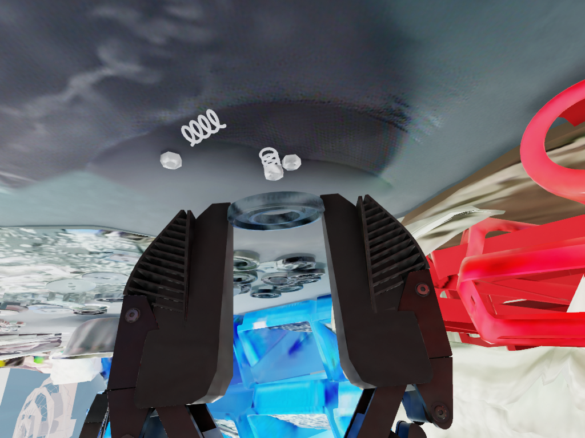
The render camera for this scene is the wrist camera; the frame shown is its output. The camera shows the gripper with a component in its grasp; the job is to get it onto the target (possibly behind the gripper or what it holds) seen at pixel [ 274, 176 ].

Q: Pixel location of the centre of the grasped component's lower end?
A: [276, 208]

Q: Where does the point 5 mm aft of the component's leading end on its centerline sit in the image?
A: [276, 217]

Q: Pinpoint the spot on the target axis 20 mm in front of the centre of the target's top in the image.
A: [277, 210]

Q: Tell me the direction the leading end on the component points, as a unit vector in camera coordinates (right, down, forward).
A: [-0.10, -0.96, 0.25]

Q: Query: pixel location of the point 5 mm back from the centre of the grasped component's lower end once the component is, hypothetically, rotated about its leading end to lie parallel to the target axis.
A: [276, 217]

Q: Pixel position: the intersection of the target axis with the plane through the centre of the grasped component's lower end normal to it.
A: [276, 205]

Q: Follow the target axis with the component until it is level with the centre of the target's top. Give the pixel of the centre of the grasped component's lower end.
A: [273, 178]

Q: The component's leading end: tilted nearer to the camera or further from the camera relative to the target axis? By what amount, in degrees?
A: Nearer, 10°

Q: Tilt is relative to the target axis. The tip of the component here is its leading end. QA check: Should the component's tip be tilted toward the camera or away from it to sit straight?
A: The tip should be tilted 10° away from the camera.

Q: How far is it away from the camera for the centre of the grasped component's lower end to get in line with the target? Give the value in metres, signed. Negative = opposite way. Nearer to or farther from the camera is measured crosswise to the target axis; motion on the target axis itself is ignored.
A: -0.0024

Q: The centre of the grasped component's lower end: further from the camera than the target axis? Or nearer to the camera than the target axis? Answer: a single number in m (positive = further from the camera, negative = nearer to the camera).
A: 0.0024

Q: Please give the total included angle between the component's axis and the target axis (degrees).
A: 10°
